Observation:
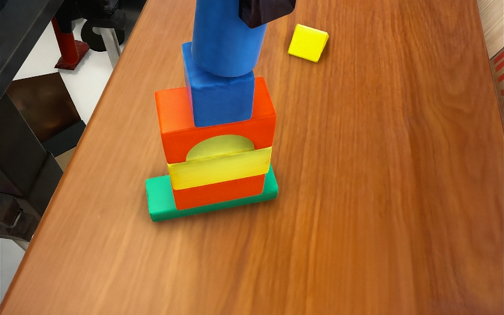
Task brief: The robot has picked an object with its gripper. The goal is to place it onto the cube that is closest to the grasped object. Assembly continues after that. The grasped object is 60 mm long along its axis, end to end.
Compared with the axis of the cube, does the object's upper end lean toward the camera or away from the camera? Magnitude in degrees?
4° away
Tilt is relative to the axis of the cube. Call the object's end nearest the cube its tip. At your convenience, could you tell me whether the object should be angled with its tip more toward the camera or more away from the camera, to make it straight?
Away
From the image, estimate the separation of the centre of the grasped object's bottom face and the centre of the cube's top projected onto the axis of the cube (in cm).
0.4
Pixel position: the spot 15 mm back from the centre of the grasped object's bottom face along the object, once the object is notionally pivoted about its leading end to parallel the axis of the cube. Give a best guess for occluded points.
x=224, y=28
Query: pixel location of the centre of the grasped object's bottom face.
x=224, y=55
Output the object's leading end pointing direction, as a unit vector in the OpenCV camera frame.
[-0.19, 0.60, 0.78]
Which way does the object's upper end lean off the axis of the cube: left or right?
right
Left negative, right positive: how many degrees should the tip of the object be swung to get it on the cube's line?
8°
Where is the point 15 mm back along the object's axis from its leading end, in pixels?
x=229, y=27
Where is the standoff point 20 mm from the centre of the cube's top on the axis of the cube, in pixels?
x=216, y=23
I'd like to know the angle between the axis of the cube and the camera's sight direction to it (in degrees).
46
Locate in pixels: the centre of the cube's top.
x=217, y=59
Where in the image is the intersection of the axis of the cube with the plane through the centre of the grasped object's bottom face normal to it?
x=217, y=53
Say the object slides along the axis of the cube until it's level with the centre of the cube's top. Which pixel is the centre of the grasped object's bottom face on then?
x=224, y=61
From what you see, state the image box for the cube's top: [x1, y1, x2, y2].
[180, 33, 256, 87]
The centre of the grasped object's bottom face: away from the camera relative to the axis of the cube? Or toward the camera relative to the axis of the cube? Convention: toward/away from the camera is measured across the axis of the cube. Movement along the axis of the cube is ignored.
toward
